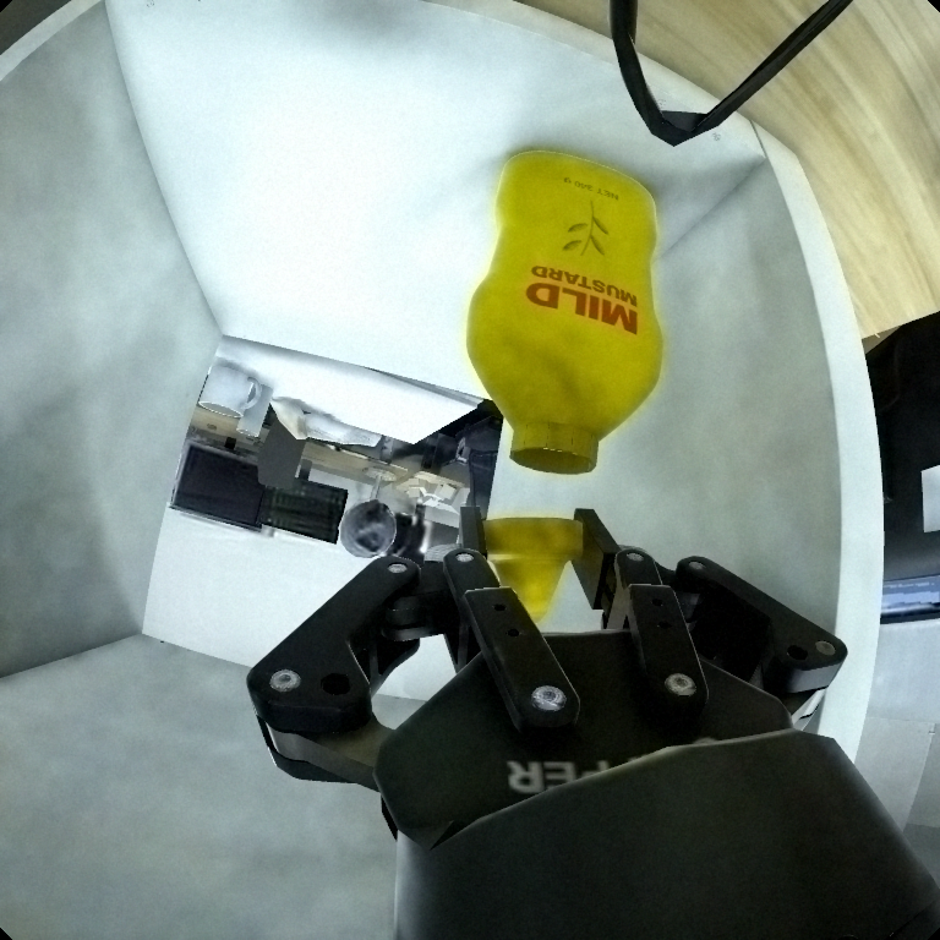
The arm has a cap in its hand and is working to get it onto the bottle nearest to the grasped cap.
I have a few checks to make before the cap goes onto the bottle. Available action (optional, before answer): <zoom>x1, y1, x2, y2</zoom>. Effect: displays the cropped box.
<zoom>430, 410, 680, 660</zoom>
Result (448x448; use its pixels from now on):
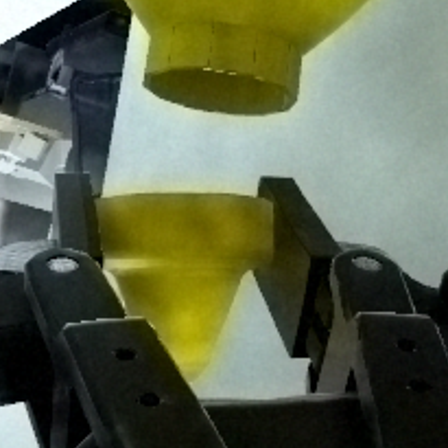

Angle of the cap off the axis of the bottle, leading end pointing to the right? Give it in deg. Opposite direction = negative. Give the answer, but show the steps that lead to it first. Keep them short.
Leading end at [178, 206]
30 mm back along its center line: [177, 355]
If it were straight, that would be at [154, 354]
The difference has a component of 23.1 px to the right
At about 5.05 px/mm, that's 23.1 / 5.05 = 4.6 mm
Its rear end leans asin(4.6 / 30) = 9° that way, so its leading end points to the left
So: -9

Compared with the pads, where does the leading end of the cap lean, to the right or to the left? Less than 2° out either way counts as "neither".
neither

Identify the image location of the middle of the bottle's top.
[218, 93]

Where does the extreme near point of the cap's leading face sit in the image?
[179, 191]

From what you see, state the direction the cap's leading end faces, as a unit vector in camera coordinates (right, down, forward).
[0.02, -0.97, 0.26]

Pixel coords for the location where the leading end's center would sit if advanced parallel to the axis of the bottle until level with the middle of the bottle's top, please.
[195, 93]
